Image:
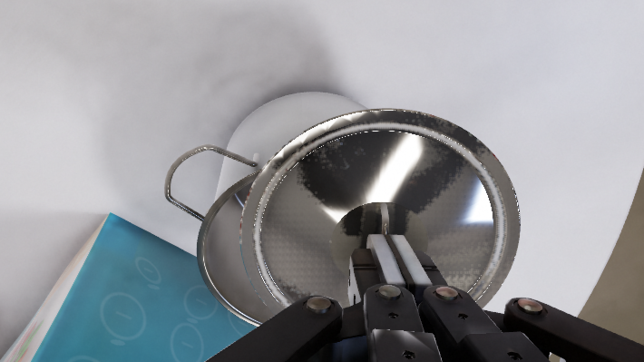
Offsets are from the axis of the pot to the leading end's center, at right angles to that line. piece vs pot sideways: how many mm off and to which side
24 mm, right
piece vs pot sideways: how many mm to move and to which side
24 mm, left
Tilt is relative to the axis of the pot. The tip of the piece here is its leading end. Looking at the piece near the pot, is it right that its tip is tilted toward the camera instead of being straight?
No
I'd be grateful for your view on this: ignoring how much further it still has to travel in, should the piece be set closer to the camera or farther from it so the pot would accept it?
farther
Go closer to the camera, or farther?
Farther.
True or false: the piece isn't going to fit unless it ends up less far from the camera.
False
